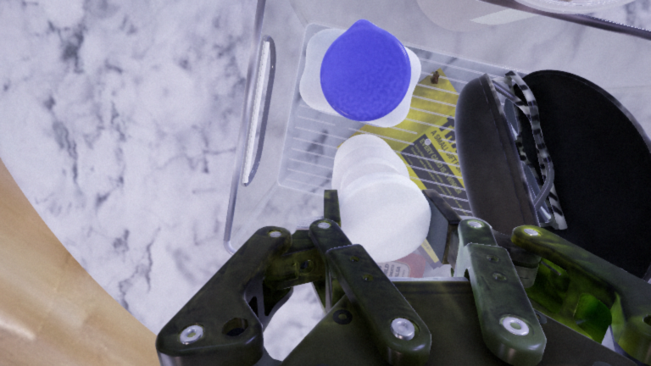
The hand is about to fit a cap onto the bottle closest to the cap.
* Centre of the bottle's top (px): [373, 195]
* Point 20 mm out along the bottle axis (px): [377, 207]
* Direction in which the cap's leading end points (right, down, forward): [-0.02, -0.43, 0.90]
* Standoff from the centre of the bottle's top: 29.6 mm
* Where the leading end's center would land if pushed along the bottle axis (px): [374, 195]

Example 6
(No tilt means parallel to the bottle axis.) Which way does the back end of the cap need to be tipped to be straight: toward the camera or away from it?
The back end needs to be tipped toward the camera.

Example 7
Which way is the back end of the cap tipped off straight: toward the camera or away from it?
The back end is tipped away from the camera.
